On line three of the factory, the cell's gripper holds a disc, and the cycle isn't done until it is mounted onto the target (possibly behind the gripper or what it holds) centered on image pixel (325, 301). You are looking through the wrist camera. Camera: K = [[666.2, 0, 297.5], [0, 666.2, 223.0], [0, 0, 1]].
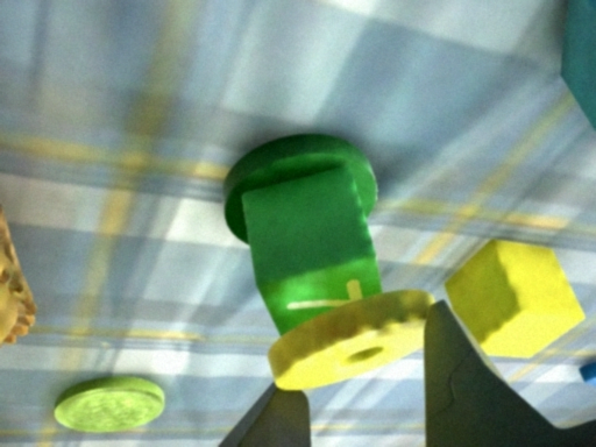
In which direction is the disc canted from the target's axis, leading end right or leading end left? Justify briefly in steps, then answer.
Leading end at (350, 327)
10 mm back along its center line: (364, 365)
If it were straight, that would be at (359, 364)
The difference has a component of 4.9 px right
At about 4.11 px/mm, that's 4.9 / 4.11 = 1.2 mm
Its back end leans asin(1.2 / 10) = 7° that way, so its leading end points left
Answer: Left

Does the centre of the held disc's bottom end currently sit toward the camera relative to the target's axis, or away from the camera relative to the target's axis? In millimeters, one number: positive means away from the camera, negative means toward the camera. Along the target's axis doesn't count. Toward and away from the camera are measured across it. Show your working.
Leading end at (350, 327), target at (325, 301)
Gap along the axis ≈ 8.1 mm
Pushed straight on, it lands at (343, 300)
Its miss has a component of 3.1 px away from the camera
Scale that way ≈ 1.92 px/mm
Offset = 3.1 / 1.92 = 1.6 mm
Answer: 1.6

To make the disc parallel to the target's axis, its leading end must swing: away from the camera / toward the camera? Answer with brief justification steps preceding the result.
Leading end at (350, 327)
10 mm back along its center line: (364, 365)
If it were straight, that would be at (359, 364)
The difference has a component of 3.6 px away from the camera
At about 1.69 px/mm, that's 3.6 / 1.69 = 2.1 mm
Its back end leans asin(2.1 / 10) = 12° that way, so its leading end points toward the camera
Answer: Away

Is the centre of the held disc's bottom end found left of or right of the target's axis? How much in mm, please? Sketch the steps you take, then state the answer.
Leading end at (350, 327), target at (325, 301)
Gap along the axis ≈ 8.1 mm
Pushed straight on, it lands at (343, 300)
Its miss has a component of 17.6 px right
Scale that way ≈ 3.88 px/mm
Offset = 17.6 / 3.88 = 4.5 mm
Answer: Right, 4.5 mm
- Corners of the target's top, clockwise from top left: (254, 286), (377, 255), (387, 313), (280, 340)
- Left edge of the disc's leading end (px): (267, 357)
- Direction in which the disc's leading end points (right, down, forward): [-0.32, -0.86, 0.41]
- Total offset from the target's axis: 4.8 mm
